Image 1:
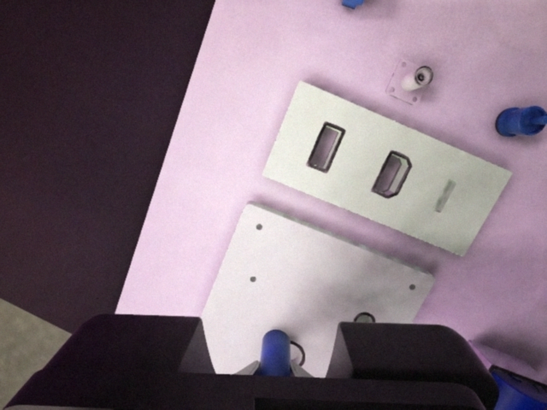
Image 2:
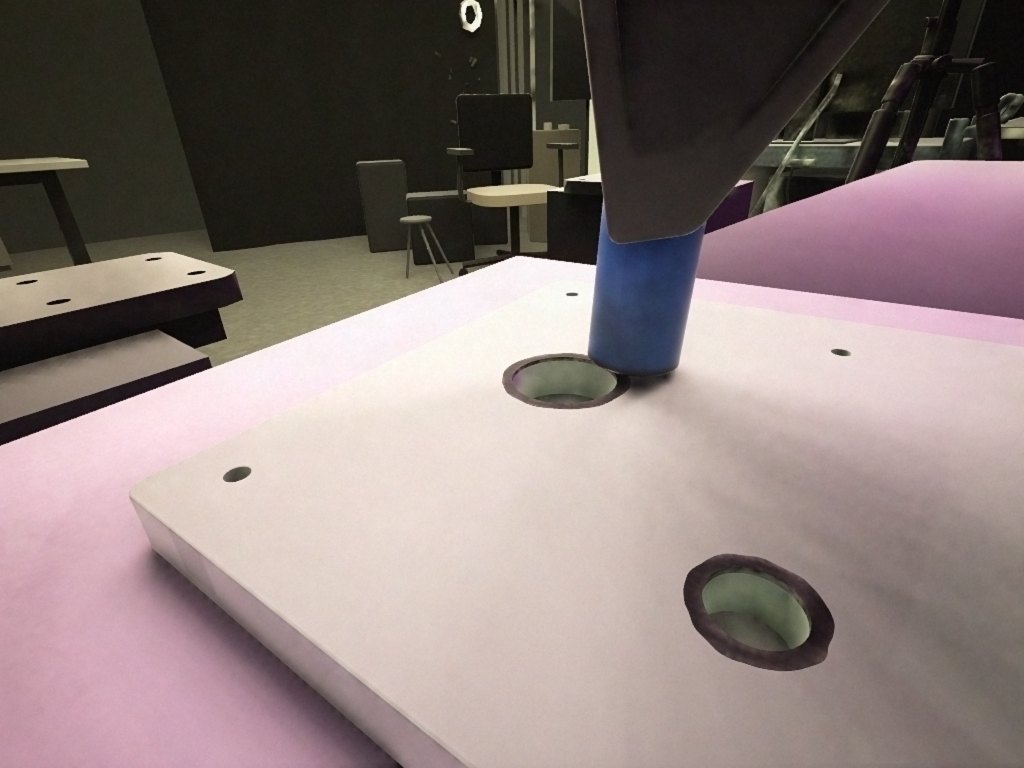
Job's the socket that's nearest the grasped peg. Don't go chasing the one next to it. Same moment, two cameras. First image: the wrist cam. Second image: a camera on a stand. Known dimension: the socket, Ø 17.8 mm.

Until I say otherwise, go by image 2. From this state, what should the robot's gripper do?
Tilt the grasped peg's rear end 4° left, pivoting on its leading end. Move the grasped peg 12 mm left and 6 mm to the near side. Then slide it straight in.
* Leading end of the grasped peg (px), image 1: (276, 341)
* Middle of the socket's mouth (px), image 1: (286, 357)
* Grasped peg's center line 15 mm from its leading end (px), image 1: (275, 359)
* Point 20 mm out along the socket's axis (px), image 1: (287, 384)
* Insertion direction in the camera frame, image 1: [0.01, -0.22, 0.98]
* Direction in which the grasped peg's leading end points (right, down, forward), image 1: [0.03, -0.16, 0.99]
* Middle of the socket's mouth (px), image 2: (563, 378)
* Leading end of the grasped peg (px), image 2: (632, 358)
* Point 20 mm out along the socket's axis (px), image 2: (565, 263)
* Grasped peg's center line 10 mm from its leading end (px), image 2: (640, 304)
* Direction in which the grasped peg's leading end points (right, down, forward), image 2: [-0.03, 0.89, 0.45]
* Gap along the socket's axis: 2 mm
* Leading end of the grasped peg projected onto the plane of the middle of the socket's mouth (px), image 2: (631, 367)
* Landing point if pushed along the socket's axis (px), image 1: (276, 339)
